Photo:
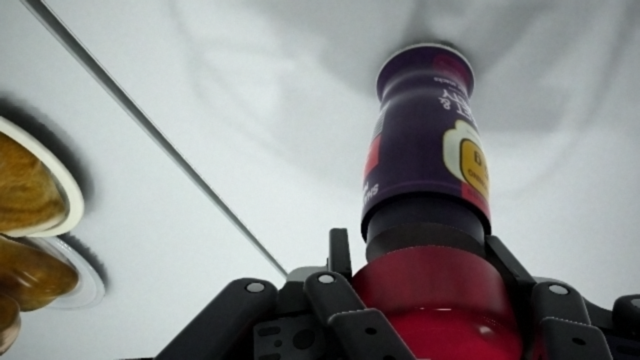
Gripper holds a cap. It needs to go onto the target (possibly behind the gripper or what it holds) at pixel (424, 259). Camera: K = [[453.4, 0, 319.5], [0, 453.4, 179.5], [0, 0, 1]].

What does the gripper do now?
Swing the cap's tail end 8° left and 8° away from the camera, pivoting on its leading end. Shift the cap 0.5 mm right and 5.9 mm away from the camera. Then slide it straight on.
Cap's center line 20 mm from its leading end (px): (432,358)
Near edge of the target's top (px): (424,222)
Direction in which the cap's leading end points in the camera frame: [0.04, -0.61, 0.79]
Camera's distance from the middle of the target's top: 16.9 cm
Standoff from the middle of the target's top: 19.7 mm
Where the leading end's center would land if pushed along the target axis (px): (422,249)
